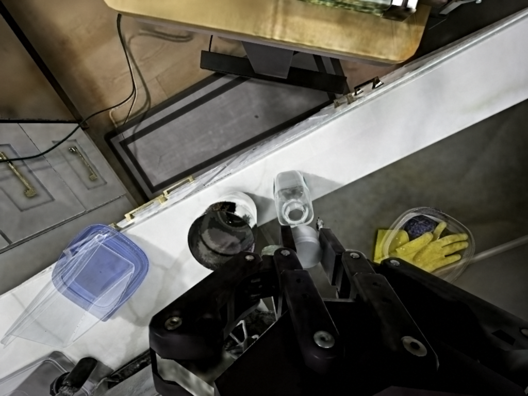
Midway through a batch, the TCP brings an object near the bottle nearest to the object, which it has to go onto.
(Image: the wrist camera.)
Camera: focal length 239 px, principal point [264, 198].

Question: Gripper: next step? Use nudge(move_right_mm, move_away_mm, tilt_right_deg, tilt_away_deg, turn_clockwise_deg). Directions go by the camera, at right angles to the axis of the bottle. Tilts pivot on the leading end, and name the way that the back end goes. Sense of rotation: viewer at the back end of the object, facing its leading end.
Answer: nudge(-0.5, -3.0, 0, -10, 0)
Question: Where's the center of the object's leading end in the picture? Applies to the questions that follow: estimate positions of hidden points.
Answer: [301, 238]
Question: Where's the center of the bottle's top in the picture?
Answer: [296, 217]
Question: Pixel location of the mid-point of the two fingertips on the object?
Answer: [302, 238]
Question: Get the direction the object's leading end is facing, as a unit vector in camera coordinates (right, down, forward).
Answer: [0.00, -0.44, 0.90]
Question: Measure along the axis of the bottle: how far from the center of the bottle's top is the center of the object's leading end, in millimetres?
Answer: 34.9 mm
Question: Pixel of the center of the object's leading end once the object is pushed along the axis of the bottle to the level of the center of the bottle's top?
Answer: [297, 220]
